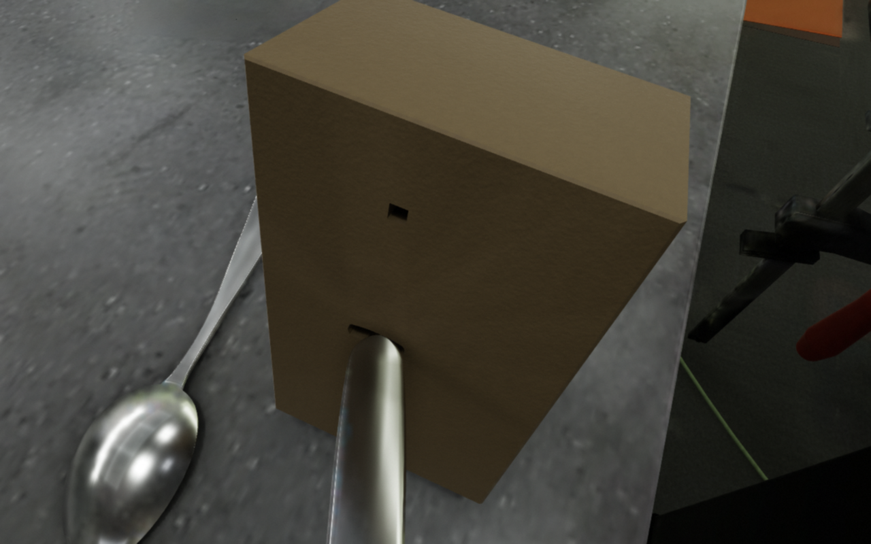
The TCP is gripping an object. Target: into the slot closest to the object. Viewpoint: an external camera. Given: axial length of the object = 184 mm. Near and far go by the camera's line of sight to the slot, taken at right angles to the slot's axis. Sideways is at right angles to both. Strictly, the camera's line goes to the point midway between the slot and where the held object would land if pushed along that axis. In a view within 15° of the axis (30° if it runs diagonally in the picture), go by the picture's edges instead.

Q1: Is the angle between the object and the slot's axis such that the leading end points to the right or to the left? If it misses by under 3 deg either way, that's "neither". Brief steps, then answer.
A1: Leading end at (378, 338)
30 mm back along its center line: (370, 473)
If it were straight, that would be at (298, 471)
The difference has a component of 61.1 px to the right
At about 6.24 px/mm, that's 61.1 / 6.24 = 9.8 mm
Its rear end leans asin(9.8 / 30) = 19° that way, so its leading end points to the left
Final answer: left

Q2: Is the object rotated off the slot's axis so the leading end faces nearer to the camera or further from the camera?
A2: further

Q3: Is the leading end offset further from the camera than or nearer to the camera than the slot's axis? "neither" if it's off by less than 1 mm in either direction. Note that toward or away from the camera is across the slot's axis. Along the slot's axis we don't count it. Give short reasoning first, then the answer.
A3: Leading end at (378, 338), slot at (376, 339)
Gap along the axis ≈ 1.1 mm
Pushed straight in, it lands at (380, 334)
Its miss has a component of 6.5 px nearer to the camera
Scale that way ≈ 2.72 px/mm
Offset = 6.5 / 2.72 = 2.4 mm
Final answer: nearer

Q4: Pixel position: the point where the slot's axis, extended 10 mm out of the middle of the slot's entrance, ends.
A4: (353, 376)

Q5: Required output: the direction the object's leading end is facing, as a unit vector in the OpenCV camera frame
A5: [-0.05, -0.60, 0.80]

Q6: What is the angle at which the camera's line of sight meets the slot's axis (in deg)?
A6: 57

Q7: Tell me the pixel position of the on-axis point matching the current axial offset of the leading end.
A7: (373, 343)

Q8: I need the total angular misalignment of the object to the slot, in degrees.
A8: 24

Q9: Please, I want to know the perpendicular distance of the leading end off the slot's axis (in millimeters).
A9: 2.4
